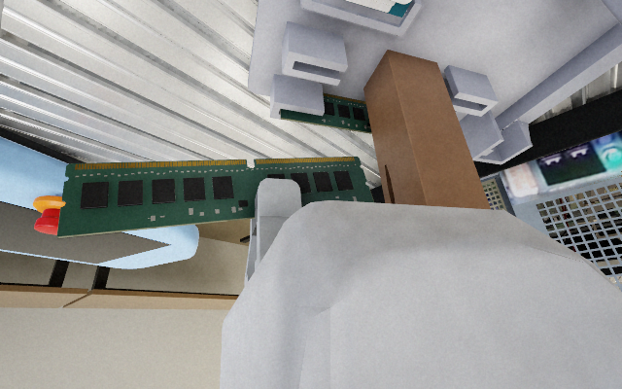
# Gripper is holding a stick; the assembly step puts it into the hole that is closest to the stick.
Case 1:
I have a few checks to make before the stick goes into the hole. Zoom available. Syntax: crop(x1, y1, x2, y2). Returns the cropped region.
crop(120, 10, 440, 330)
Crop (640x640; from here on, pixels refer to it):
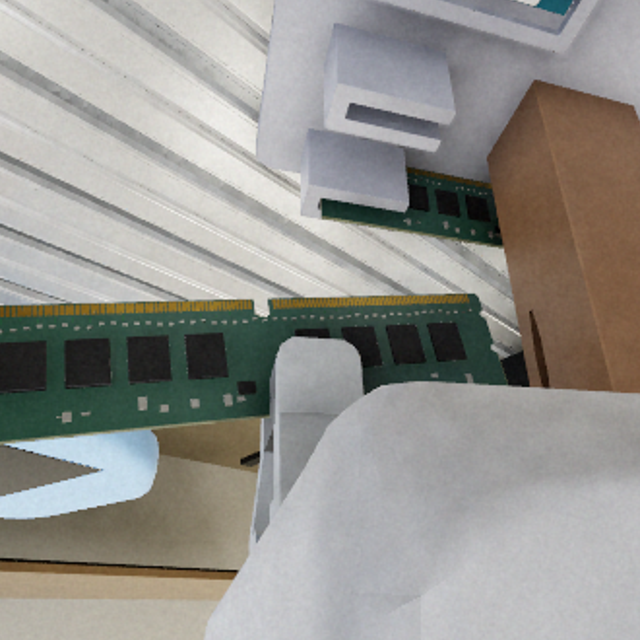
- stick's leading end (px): (492, 341)
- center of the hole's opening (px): (540, 358)
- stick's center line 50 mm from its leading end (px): (315, 352)
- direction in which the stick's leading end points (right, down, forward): [0.93, -0.07, 0.36]
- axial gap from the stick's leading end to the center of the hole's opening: 15.9 mm
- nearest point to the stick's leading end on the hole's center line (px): (490, 353)

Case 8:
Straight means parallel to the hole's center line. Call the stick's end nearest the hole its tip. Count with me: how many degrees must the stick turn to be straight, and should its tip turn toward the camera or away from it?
5 degrees, toward the camera.

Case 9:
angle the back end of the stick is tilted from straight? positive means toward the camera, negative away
+5°

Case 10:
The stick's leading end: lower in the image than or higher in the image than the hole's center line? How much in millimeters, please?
higher, 3.2 mm

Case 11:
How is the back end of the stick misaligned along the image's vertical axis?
Tilted down

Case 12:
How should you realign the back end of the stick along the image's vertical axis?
Tilt it up

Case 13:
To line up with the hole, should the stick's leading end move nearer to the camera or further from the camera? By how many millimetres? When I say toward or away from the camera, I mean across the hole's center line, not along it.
further, 0.4 mm

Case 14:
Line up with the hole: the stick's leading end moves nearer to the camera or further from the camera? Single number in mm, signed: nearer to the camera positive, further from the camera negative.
-0.4
